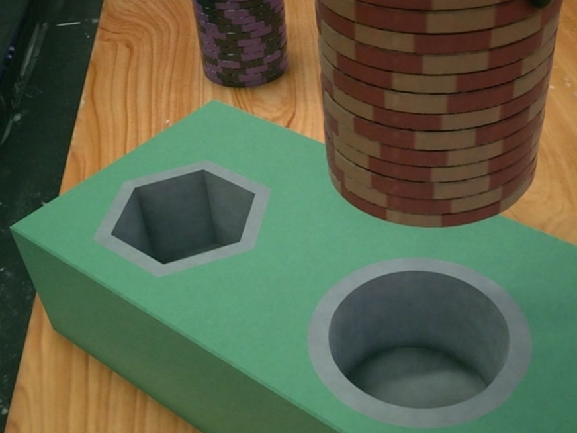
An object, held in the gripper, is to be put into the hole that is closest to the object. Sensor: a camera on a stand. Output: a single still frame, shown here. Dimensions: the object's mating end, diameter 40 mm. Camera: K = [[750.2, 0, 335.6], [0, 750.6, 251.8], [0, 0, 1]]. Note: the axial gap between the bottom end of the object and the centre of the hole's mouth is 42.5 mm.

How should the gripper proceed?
Move the object 6.4 mm toward the camera. Then slide it straight in.
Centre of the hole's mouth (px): (418, 333)
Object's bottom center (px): (430, 160)
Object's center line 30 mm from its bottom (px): (435, 12)
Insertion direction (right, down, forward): [0.03, 0.74, 0.67]
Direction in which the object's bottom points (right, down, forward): [0.06, 0.73, 0.68]
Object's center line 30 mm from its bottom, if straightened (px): (439, 11)
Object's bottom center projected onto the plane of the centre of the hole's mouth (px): (420, 312)
